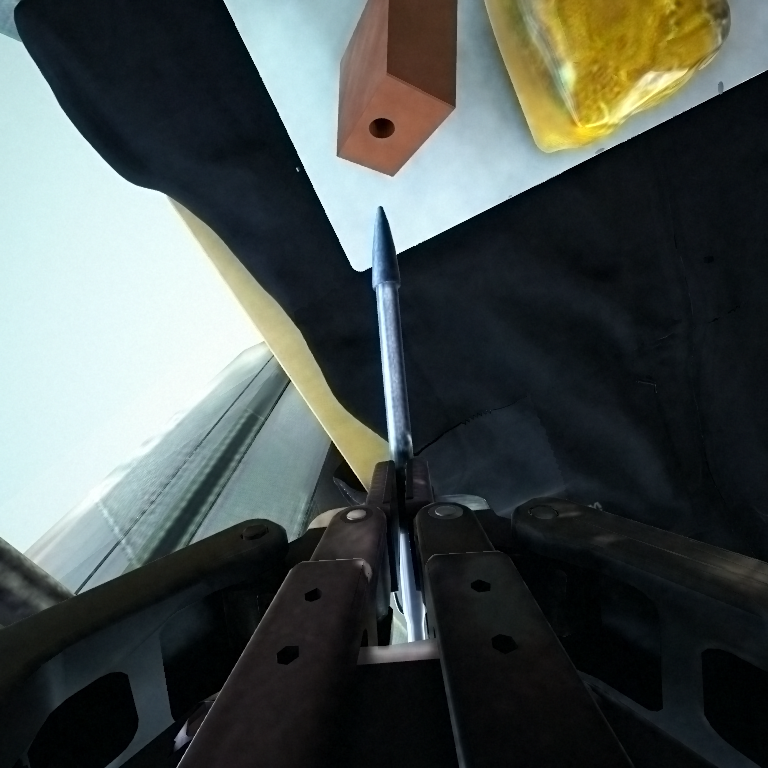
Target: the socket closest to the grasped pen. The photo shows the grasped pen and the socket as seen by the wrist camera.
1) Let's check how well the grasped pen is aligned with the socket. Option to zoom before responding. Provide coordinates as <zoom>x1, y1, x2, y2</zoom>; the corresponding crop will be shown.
<zoom>280, 60, 540, 320</zoom>
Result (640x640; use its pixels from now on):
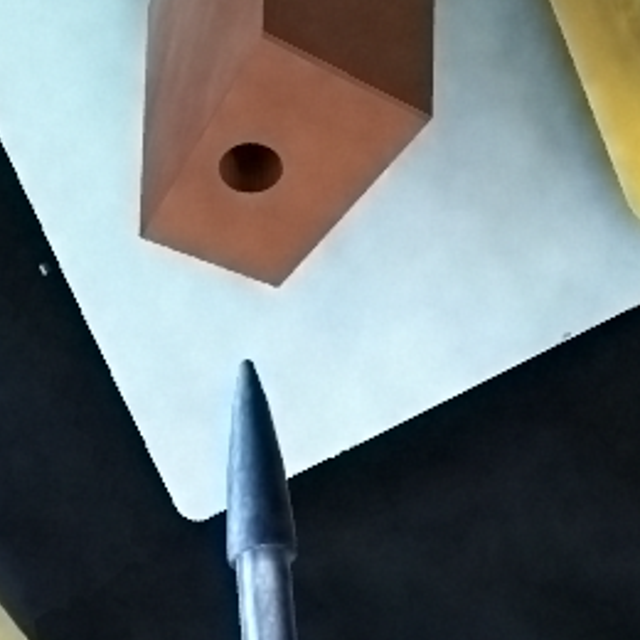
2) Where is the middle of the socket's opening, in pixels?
[250, 168]
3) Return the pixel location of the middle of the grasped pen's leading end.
[246, 363]
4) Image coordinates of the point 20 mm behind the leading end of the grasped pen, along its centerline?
[257, 494]
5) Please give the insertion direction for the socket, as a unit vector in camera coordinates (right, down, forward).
[0.03, -1.00, 0.06]
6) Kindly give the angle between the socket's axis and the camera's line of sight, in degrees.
51 degrees
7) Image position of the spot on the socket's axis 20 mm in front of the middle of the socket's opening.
[246, 306]
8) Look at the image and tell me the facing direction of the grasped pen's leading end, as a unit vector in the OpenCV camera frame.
[-0.08, -0.99, 0.14]
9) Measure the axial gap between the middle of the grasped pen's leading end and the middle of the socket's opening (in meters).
0.0250 m
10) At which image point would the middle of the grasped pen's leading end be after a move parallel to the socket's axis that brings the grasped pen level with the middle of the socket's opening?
[251, 197]
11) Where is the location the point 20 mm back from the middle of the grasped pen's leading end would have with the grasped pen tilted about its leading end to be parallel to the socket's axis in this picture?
[242, 499]
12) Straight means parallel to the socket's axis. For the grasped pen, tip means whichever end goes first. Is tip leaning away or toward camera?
away
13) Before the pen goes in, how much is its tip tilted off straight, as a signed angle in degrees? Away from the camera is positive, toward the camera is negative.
+4°
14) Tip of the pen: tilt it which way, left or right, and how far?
6° to the right
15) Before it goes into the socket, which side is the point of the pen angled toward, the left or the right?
It's angled toward the left.
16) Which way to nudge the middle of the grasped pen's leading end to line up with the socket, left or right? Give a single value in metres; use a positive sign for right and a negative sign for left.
-0.0003
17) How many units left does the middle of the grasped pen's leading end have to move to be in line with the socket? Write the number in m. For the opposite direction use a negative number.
0.0003
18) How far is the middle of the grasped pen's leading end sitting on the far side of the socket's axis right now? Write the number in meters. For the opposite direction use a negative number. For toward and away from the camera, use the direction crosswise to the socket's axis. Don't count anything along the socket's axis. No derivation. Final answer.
0.0055
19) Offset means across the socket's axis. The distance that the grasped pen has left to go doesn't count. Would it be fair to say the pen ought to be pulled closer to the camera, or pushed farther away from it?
pulled
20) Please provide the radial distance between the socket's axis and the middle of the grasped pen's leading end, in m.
0.0055 m
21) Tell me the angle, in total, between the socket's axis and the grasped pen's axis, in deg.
7 degrees
